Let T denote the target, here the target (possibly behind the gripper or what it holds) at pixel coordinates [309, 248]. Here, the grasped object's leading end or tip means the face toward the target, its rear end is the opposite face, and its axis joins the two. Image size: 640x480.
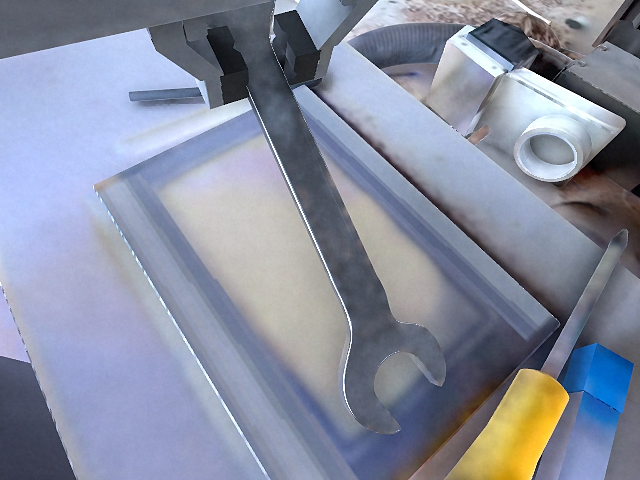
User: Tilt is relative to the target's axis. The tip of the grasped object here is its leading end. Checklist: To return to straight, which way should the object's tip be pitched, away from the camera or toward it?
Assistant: The tip should be pitched 18.1° toward the camera.

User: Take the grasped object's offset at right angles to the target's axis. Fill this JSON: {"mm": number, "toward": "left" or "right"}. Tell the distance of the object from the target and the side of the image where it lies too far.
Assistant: {"mm": 2.0, "toward": "left"}

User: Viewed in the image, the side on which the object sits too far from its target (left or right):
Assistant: Left

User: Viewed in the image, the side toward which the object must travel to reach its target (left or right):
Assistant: Right

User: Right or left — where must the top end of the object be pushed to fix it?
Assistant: It must be pushed to the left.
